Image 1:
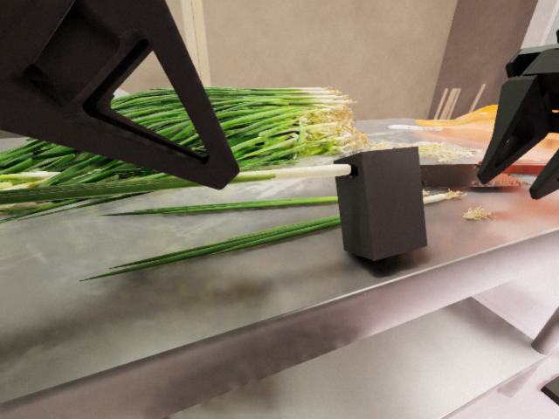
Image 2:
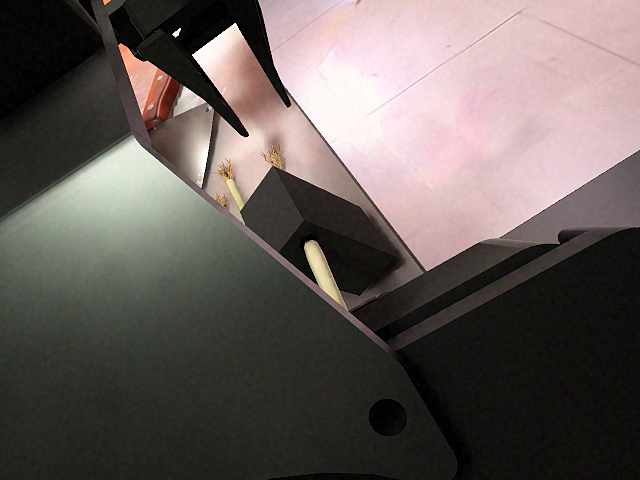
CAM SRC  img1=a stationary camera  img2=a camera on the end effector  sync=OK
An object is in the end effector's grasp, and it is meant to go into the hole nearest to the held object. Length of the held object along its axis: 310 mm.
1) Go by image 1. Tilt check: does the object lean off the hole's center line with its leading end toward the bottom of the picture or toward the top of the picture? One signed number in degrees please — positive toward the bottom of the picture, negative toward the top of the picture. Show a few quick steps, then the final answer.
Leading end at (350, 169)
50 mm back along its center line: (267, 175)
If it were straight, that would be at (269, 179)
The difference has a component of 3.7 px toward the top of the picture
At about 1.91 px/mm, that's 3.7 / 1.91 = 1.9 mm
Its tail end leans asin(1.9 / 50) = 2° that way, so its leading end points toward the bottom of the picture
Answer: 2
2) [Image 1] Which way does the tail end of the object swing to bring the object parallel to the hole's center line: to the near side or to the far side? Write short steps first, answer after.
If it were straight, the object would be seen about 54° from end-on
It's seen about 58° from end-on
Its tail end leans 58 - 54 = 4° to the far side, so its leading end points to the near side
Answer: Near side
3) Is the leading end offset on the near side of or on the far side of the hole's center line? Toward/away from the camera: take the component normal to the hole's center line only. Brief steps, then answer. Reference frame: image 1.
Image 1: leading end at (350, 169), hole at (353, 171)
Image 2: leading end at (309, 242), hole at (309, 241)
Let g be the gap along the axis, d the offset away from image 1's camera, and s the offset downward in image 1
s ≈ -1.8 mm
In image 1 it looks 1.4 mm out along the axis: 0.81 g + 0.59 d = 1.4
In image 2 it looks 0.0 mm across the axis (right is positive): -0.88 d + 0.47 s = 0.0
Solving: g = 2.4 mm, d = -1.0 mm
Answer: Near side
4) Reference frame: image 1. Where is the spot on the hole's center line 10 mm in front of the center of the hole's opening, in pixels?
(338, 173)
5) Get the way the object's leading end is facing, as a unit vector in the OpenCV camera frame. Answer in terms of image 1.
[0.96, -0.12, 0.25]
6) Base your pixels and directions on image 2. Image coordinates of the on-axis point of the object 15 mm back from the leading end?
(320, 267)
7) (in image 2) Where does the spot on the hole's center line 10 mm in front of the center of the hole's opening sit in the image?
(317, 257)
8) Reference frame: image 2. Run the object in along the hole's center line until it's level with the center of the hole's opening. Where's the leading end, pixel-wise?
(307, 239)
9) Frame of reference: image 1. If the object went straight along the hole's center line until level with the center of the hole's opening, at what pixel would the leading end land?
(353, 168)
